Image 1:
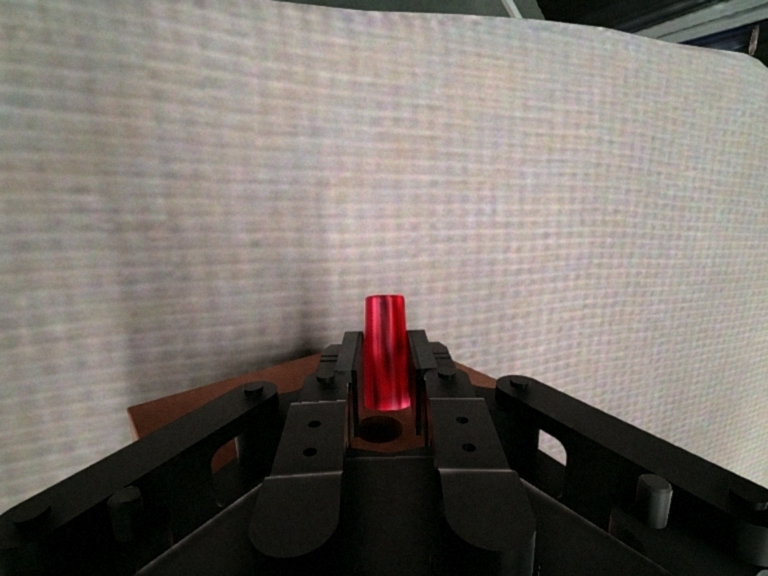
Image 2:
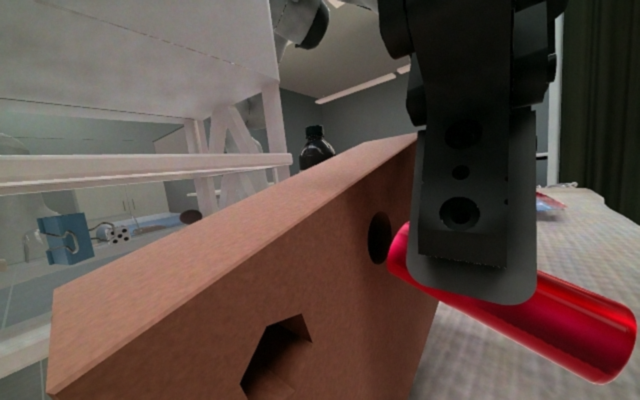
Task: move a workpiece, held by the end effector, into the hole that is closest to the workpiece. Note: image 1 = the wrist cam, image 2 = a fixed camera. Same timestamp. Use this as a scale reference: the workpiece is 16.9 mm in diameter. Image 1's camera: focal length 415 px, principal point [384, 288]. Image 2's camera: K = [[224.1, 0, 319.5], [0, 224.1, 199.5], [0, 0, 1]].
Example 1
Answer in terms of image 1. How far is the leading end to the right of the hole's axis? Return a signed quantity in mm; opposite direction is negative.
3
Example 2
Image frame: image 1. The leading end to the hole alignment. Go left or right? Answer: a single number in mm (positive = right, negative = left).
-3
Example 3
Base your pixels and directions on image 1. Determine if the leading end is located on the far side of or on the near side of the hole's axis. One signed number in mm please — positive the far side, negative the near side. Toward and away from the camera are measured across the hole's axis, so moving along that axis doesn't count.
2
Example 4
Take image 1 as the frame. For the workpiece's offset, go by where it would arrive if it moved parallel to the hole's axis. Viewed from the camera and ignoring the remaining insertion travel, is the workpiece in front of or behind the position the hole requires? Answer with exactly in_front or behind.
behind
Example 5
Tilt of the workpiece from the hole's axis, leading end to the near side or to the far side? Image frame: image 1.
near side
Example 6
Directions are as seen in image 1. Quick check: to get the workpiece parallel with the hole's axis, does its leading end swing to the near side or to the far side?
far side
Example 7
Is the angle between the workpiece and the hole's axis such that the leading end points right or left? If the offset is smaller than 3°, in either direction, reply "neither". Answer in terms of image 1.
neither
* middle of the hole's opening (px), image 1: [379, 428]
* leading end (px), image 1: [387, 405]
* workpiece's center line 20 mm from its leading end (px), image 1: [385, 351]
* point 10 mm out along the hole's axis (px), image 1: [379, 404]
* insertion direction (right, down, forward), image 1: [0.00, 0.97, 0.25]
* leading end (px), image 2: [401, 246]
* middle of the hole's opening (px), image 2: [380, 237]
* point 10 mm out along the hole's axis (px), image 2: [410, 241]
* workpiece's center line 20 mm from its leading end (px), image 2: [478, 282]
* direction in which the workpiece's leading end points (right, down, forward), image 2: [-0.69, -0.30, 0.66]
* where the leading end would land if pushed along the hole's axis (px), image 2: [375, 242]
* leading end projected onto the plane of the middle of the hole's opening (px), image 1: [387, 425]
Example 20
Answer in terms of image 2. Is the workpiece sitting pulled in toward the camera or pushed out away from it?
Pulled in toward the camera, 3 mm.
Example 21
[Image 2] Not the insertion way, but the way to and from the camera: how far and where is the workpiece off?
3 mm too close to the camera
